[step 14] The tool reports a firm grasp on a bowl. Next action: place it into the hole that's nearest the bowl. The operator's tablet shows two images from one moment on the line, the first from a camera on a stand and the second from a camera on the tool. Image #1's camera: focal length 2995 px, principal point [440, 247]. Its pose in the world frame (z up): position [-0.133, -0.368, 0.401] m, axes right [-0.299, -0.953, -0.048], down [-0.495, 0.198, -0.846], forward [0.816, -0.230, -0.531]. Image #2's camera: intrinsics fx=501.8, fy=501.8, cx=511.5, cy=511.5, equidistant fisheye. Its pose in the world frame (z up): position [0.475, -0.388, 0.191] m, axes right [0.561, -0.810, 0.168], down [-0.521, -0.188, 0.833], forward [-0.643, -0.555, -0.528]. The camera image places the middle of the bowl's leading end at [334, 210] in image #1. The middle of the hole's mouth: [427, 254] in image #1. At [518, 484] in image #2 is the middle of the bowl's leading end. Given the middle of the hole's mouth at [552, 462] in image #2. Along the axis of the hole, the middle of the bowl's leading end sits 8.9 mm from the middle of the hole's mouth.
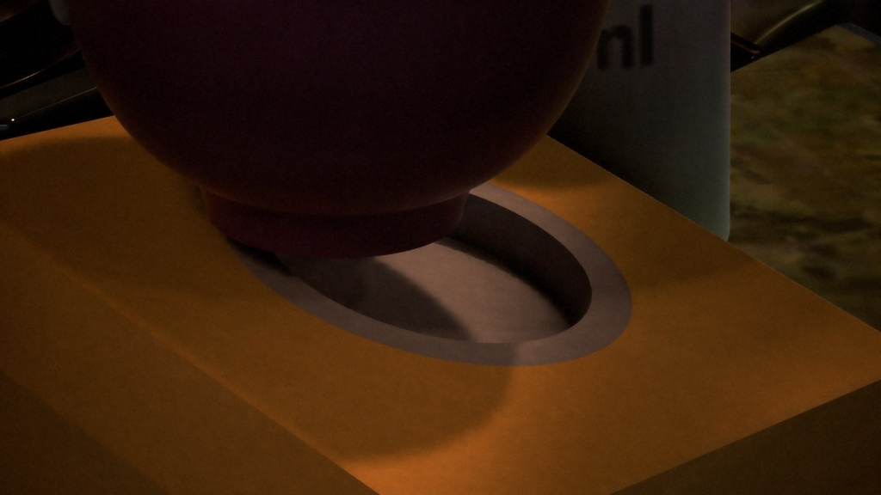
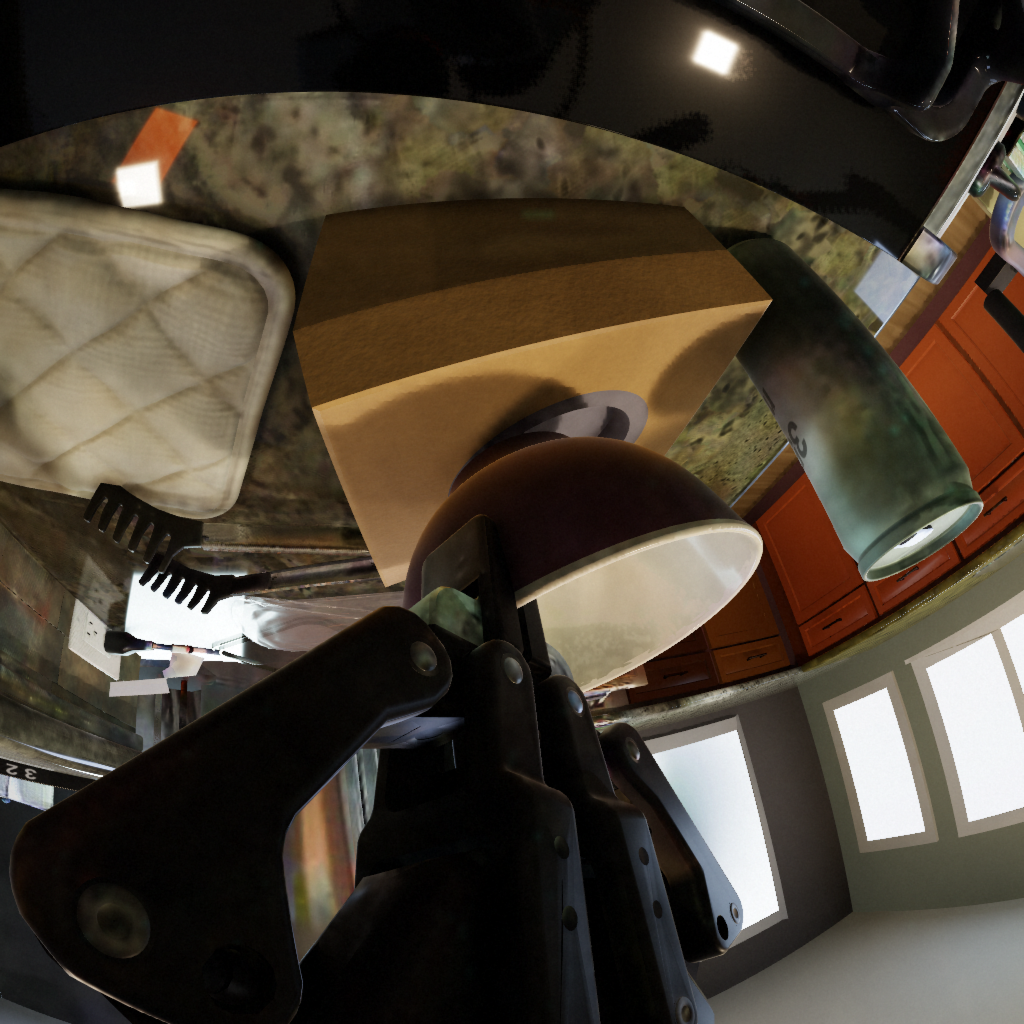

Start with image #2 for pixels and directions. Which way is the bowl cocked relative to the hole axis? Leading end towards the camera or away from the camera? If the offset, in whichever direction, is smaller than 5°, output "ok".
Away
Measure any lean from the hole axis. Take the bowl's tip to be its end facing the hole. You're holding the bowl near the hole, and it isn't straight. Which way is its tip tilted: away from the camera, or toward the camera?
away
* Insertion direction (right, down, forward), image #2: [-0.41, -0.85, 0.33]
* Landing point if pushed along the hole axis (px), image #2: [508, 464]
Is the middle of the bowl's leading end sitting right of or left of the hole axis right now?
Left
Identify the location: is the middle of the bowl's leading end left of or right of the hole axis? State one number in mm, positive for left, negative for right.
14.9
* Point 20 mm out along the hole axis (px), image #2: [575, 505]
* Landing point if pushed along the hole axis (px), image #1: [324, 248]
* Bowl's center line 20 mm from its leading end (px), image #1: [335, 116]
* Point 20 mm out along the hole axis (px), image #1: [451, 168]
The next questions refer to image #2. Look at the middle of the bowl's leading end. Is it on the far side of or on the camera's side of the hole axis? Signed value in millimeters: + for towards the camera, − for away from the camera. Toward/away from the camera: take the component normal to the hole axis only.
17.4
